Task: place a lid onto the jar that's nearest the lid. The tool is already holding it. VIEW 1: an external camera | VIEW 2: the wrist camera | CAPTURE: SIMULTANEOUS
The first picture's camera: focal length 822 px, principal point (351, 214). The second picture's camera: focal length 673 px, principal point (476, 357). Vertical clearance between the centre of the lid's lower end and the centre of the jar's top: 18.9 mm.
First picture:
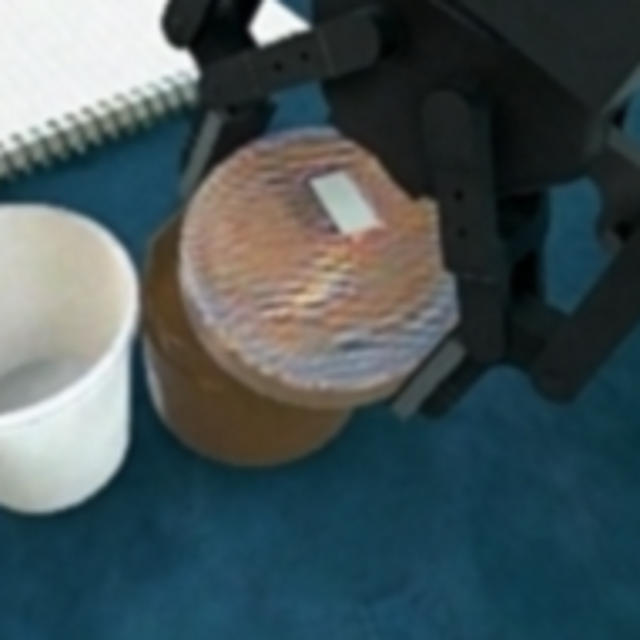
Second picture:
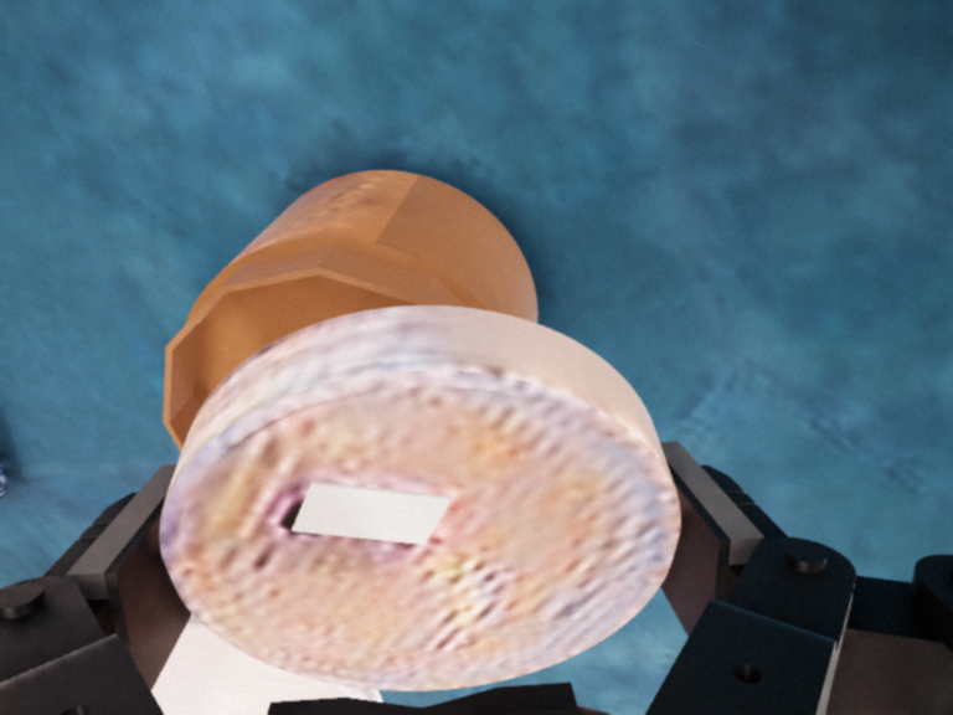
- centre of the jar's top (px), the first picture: (262, 270)
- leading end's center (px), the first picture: (323, 270)
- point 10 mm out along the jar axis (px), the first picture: (263, 250)
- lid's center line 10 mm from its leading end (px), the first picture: (327, 255)
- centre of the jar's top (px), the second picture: (337, 437)
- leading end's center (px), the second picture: (427, 497)
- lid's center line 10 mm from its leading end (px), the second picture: (428, 543)
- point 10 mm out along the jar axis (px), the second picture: (323, 468)
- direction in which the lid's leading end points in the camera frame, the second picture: [-0.07, -0.61, 0.79]
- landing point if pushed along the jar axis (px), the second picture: (443, 433)
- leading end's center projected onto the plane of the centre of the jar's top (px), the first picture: (318, 307)
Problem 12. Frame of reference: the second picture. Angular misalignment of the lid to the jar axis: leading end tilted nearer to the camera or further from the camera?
nearer
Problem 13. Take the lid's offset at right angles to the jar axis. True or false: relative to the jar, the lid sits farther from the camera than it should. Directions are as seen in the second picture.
False
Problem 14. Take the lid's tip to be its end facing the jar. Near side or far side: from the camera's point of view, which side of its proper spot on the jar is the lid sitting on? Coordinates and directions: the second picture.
Near side
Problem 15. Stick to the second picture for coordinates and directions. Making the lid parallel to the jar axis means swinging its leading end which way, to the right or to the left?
right
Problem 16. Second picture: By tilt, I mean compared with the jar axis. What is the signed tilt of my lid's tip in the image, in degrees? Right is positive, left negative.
-11.9°
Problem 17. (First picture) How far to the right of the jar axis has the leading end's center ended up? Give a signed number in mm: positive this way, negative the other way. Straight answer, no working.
18.8
